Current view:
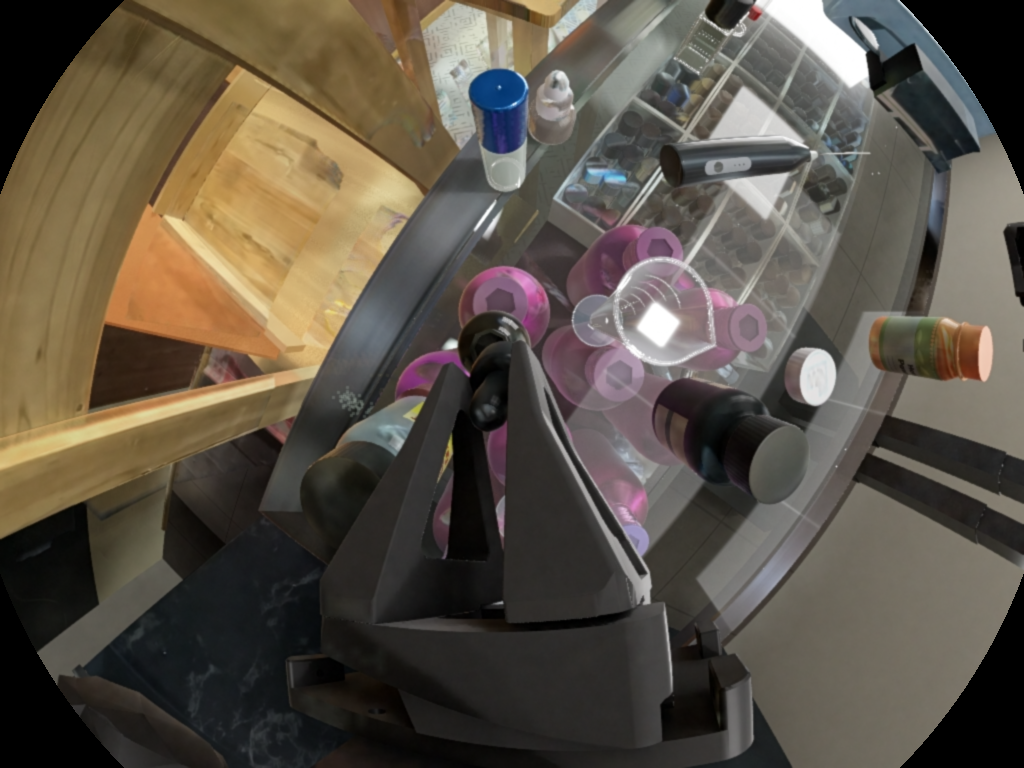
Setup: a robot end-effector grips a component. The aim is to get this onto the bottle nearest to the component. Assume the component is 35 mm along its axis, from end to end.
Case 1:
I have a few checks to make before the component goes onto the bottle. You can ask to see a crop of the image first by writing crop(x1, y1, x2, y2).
crop(420, 290, 560, 430)
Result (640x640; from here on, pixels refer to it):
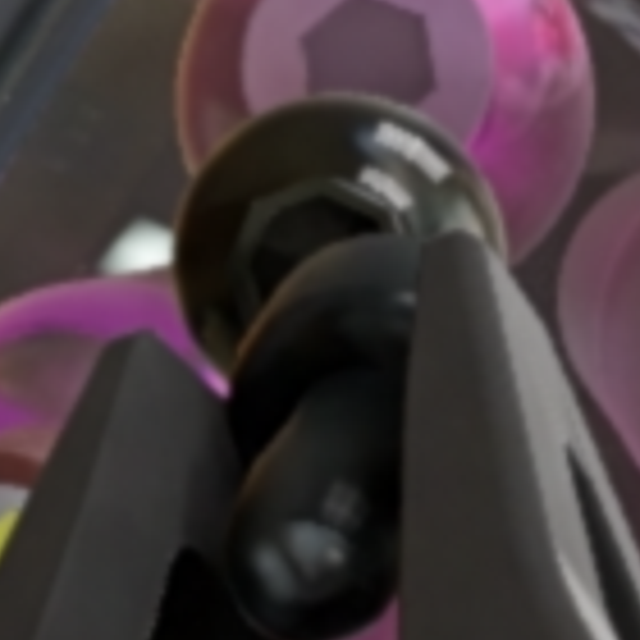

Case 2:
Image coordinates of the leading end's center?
(400, 362)

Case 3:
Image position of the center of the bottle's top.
(317, 272)

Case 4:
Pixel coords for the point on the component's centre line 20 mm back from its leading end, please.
(346, 483)

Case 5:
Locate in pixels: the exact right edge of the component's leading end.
(542, 371)

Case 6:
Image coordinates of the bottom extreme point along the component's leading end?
(409, 487)

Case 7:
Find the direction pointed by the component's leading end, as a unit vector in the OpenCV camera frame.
[0.17, -0.44, 0.88]

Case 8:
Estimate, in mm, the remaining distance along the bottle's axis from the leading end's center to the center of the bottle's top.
Hard to tell from nearly end-on: probably 11 to 28 mm. A side view would settle it.

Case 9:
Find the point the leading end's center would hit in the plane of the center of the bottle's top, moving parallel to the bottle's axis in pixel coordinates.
(408, 338)

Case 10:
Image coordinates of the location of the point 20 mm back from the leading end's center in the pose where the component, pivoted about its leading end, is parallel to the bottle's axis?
(391, 391)

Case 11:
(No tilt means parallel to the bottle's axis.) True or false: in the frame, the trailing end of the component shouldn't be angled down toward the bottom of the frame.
True

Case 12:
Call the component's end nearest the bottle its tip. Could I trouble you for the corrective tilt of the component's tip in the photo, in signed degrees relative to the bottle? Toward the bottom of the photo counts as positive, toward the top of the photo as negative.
+18.6°

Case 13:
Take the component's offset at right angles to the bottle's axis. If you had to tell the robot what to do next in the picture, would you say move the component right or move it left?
I'd say move it left.

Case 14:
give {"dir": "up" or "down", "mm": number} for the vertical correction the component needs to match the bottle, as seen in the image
{"dir": "up", "mm": 6.0}

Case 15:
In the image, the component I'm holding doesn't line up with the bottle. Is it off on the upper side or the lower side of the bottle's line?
lower

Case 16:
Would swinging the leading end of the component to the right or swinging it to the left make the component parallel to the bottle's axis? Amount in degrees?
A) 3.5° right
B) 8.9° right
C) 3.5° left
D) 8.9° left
D

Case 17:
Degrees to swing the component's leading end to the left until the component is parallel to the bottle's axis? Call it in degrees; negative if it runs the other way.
8.9
